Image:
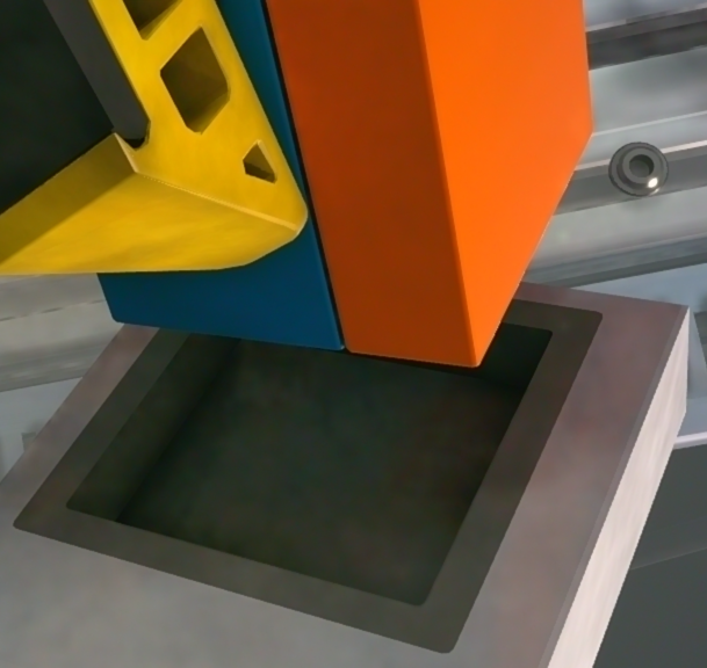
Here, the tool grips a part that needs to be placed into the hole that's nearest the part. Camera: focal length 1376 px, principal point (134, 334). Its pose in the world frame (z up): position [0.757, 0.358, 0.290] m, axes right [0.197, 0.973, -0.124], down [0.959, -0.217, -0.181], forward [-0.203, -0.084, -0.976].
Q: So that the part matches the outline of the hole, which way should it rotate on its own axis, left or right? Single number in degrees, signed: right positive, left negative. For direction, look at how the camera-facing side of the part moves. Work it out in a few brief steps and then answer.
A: Across its leading end, its midline runs from (195, 214) to (542, 240)
Matched to the hole, that would run from (196, 212) to (541, 242)
So it's rolled about 1° right
=> -1
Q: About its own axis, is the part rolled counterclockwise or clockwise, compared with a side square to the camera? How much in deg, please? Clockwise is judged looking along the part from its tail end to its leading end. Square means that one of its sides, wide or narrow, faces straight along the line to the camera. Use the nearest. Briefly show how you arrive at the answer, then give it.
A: Across its leading end, its midline runs from (195, 214) to (542, 240)
Square to the camera, that would run from (175, 266) to (545, 185)
So it's rolled about 28° clockwise
=> Clockwise, 28°
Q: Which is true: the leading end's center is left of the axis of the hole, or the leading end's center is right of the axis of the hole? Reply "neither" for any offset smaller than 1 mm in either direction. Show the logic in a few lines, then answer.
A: Leading end at (356, 226), hole at (312, 418)
Gap along the axis ≈ 23.2 mm
Pushed straight in, it lands at (374, 343)
Its miss has a component of 74.2 px right
Scale that way ≈ 6.48 px/mm
Offset = 74.2 / 6.48 = 11.5 mm
=> Right
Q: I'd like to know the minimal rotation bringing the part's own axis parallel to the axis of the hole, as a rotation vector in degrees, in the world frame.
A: [-2, 2, -2]
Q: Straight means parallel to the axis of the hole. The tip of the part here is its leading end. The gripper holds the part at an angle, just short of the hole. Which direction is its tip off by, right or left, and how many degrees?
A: Right, 3 degrees
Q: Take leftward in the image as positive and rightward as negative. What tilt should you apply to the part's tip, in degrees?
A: 3°
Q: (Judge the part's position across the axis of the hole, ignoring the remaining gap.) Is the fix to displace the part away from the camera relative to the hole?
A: No
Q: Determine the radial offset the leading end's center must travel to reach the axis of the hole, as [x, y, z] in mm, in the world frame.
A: [10.6, -12.5, 9.0]
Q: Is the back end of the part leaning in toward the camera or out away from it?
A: away
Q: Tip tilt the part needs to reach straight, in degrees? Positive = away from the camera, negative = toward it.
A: +2°
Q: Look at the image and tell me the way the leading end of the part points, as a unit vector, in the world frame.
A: [0.67, 0.04, -0.74]
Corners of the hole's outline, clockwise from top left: (230, 278), (554, 330), (422, 607), (62, 507)
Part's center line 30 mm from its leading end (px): (318, 48)
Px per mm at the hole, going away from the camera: 4.5
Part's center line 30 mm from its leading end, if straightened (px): (329, 48)
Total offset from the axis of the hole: 18.7 mm
